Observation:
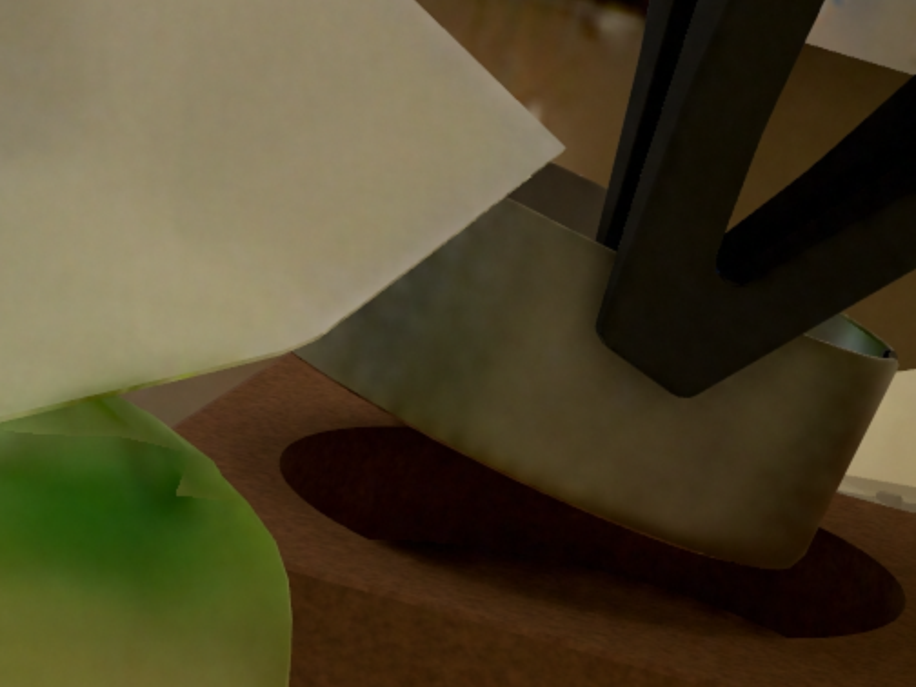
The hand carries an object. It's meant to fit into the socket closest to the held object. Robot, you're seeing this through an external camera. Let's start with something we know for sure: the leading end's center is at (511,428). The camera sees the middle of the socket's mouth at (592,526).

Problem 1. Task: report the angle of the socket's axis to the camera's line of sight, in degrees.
76

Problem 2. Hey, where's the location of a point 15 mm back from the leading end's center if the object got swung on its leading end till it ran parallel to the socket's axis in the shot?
(536,317)

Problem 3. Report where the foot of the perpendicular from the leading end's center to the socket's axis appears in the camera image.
(608,453)

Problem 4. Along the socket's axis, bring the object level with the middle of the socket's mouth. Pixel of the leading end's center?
(494,501)

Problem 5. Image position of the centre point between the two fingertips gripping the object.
(628,363)

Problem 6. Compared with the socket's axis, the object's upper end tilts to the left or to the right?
right

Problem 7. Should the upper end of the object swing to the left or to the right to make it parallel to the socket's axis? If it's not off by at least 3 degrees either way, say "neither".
left

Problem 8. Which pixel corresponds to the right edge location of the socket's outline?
(906,598)

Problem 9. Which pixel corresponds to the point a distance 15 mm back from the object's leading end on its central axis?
(561,324)

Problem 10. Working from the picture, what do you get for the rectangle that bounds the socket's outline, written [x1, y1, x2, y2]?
[279, 426, 904, 638]

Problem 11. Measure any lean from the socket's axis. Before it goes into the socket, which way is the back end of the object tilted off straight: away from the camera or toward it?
The back end is tilted 5° away from the camera.
